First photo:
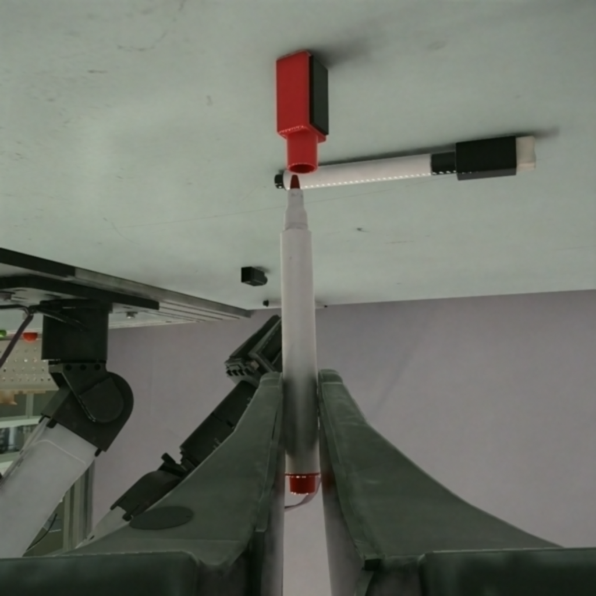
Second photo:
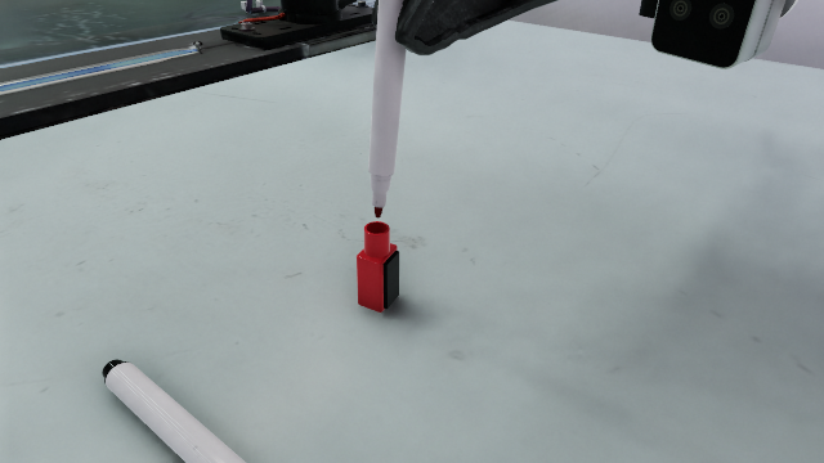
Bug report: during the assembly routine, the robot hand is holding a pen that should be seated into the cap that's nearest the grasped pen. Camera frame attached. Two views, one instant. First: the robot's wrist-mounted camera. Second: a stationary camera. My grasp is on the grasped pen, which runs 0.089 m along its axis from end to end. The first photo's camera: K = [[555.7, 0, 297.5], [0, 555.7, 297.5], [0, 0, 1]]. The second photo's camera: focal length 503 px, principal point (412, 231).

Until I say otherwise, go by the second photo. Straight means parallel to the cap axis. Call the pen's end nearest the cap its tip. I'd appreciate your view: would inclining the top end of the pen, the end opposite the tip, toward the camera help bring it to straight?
Yes
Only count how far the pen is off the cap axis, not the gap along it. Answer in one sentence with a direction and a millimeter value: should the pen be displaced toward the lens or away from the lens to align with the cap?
It should be displaced 2.9 mm toward the lens.
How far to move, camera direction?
2.9 mm toward the camera.
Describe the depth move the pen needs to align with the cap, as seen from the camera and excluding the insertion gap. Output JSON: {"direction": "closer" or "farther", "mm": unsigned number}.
{"direction": "closer", "mm": 2.9}
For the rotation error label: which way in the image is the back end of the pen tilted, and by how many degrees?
Right, 5°
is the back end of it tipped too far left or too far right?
right
